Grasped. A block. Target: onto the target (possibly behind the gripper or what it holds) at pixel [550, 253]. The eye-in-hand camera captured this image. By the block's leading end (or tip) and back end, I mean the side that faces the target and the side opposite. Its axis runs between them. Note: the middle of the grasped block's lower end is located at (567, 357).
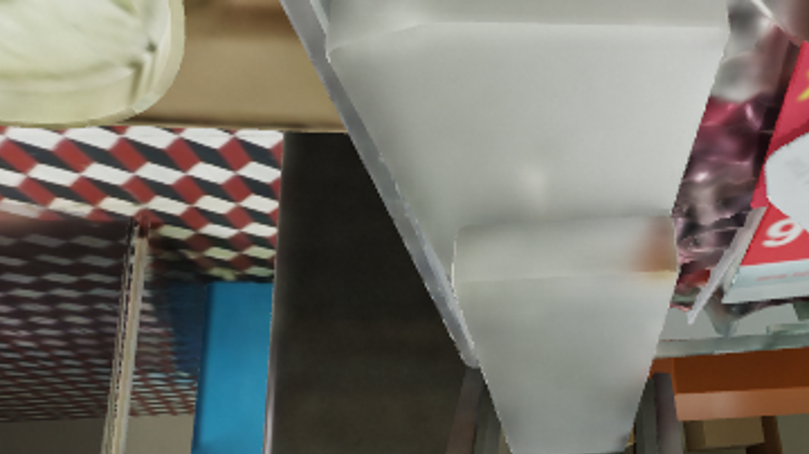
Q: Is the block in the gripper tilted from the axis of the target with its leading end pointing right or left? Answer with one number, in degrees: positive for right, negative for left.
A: +0.5

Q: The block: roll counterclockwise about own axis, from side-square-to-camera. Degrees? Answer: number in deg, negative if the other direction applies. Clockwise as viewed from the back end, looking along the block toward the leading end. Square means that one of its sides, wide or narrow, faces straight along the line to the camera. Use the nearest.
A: -1.6

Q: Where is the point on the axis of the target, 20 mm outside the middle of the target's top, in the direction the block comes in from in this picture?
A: (558, 358)

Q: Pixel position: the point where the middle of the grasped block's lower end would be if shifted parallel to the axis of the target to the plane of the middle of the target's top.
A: (564, 319)

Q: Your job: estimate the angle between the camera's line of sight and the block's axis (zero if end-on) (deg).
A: 59.4

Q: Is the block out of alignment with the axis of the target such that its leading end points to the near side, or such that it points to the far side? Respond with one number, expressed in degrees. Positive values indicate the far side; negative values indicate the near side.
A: +12.0

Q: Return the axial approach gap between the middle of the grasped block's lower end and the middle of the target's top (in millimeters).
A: 9.7

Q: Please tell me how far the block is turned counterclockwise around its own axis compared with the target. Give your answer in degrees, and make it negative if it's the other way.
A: -1.2

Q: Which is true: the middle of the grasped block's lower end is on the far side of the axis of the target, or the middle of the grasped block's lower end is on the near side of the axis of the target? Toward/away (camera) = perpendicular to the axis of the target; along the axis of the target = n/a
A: Far side

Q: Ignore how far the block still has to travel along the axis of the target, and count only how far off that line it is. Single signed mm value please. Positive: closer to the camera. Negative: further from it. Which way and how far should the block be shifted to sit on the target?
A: 30.1
